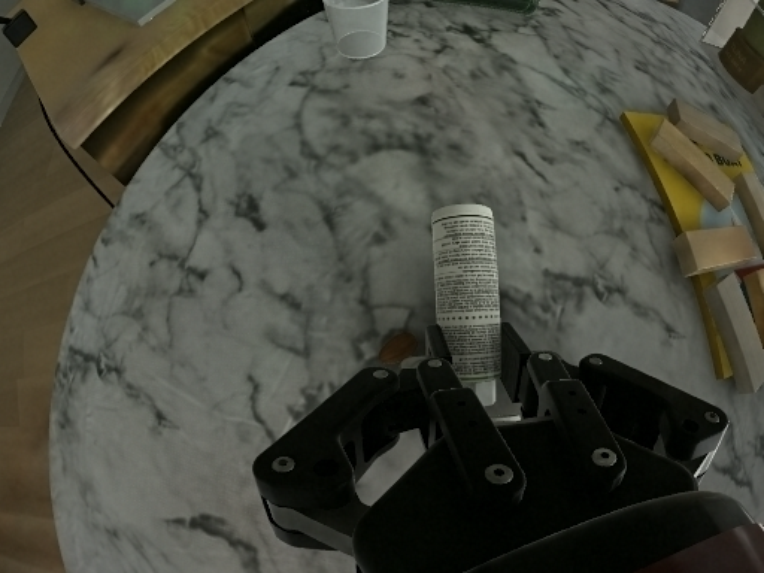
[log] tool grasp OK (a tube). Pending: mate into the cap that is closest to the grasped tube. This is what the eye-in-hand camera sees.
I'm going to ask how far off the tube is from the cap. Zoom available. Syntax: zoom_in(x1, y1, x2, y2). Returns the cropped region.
zoom_in(340, 210, 630, 500)
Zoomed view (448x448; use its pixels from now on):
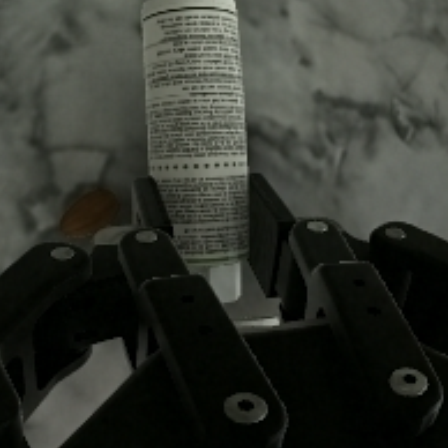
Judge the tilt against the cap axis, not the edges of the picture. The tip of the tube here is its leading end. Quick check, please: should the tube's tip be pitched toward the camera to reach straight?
Yes
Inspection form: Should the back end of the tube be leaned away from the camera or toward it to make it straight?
The back end should be leaned 13° away from the camera.
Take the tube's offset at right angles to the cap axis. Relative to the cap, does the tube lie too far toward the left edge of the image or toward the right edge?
It lies too far toward the left edge.
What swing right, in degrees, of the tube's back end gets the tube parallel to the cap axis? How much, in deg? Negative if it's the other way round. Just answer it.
-3
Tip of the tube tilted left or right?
Left
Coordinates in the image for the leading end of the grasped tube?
[201, 297]
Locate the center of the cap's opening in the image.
[233, 320]
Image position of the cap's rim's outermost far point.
[232, 318]
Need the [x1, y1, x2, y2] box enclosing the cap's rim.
[191, 316, 276, 324]
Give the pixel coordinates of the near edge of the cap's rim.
[235, 322]
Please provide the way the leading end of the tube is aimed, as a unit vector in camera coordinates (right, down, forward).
[0.03, 0.99, -0.09]
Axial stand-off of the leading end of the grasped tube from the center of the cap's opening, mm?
7.7 mm
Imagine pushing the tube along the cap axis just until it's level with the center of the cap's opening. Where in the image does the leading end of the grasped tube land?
[203, 322]
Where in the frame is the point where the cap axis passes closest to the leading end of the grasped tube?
[232, 294]
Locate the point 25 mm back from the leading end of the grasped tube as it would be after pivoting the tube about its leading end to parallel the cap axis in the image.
[196, 214]
